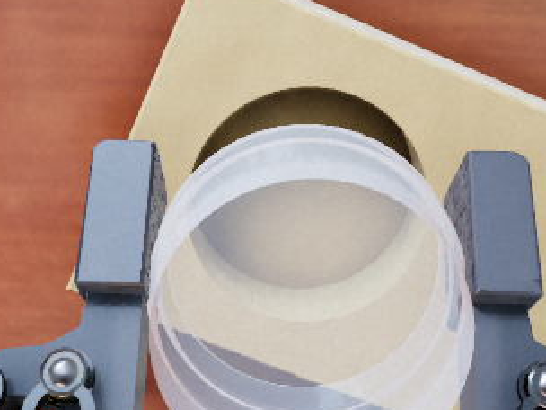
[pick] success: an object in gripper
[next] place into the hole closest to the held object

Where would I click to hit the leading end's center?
(304, 258)
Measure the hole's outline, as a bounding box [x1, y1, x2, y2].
[186, 86, 428, 321]
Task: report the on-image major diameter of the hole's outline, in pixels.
243
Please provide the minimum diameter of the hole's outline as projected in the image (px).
233
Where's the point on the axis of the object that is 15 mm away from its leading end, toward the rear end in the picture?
(308, 303)
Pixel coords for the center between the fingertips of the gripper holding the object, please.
(308, 199)
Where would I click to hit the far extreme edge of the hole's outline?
(332, 318)
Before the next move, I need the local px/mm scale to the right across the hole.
6.4
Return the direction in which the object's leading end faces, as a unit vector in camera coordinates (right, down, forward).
[-0.03, -0.17, 0.99]
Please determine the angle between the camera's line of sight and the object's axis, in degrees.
19.3
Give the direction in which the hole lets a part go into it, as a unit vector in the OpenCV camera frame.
[-0.06, -0.17, 0.98]
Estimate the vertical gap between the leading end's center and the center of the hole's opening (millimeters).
33
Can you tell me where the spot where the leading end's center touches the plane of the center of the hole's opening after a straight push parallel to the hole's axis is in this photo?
(290, 188)
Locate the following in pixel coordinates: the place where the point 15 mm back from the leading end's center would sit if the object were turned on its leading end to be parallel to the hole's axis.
(312, 302)
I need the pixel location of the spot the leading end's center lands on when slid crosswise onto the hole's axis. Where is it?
(325, 280)
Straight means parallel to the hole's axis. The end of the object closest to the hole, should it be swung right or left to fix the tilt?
It should be swung left.
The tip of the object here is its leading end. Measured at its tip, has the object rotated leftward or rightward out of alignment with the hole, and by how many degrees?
Rightward, 1.7°
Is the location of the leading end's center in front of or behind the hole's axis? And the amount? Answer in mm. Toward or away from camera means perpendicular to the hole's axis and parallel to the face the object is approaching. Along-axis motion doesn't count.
3 mm in front
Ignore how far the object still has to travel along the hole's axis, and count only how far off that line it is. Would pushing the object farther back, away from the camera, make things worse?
No
